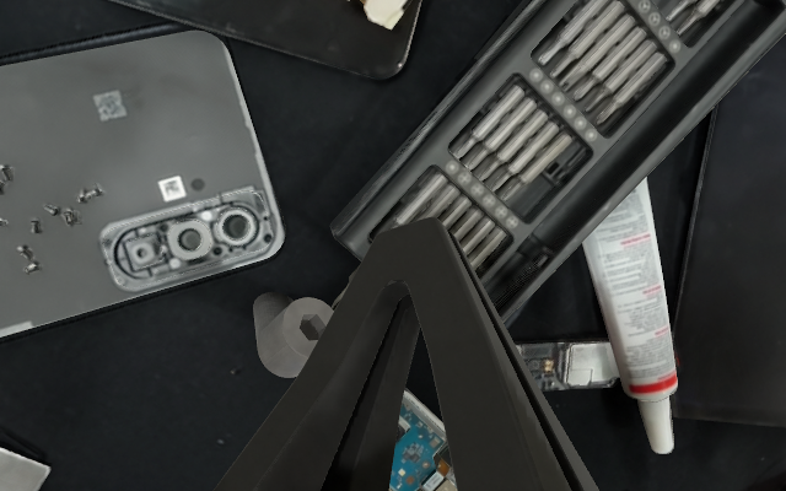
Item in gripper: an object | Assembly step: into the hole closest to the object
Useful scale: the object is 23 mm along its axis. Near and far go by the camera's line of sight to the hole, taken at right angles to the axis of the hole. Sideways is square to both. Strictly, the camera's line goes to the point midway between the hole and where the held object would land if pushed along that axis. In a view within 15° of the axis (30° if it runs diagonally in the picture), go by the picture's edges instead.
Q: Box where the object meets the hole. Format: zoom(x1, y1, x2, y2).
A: zoom(250, 250, 380, 380)
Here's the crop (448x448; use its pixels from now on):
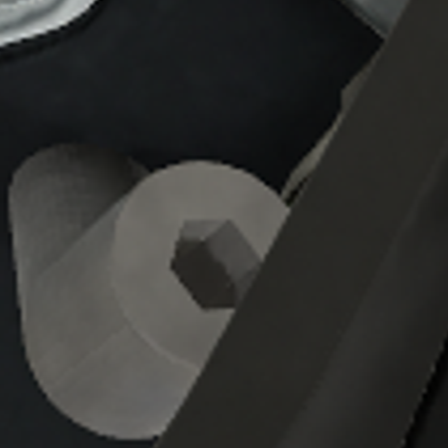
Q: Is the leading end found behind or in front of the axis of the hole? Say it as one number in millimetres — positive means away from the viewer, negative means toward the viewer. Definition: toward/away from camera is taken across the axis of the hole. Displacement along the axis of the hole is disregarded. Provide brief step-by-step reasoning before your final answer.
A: Leading end at (289,200), hole at (216,264)
Gap along the axis ≈ 18.0 mm
Pushed straight in, it lands at (176,290)
Its miss has a component of 47.7 px toward the viewer
Scale that way ≈ 12.03 px/mm
Offset = 47.7 / 12.03 = 4.0 mm
Answer: -4.0
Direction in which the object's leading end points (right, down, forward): [-0.58, 0.63, 0.52]
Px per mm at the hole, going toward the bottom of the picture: 13.7
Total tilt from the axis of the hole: 17°
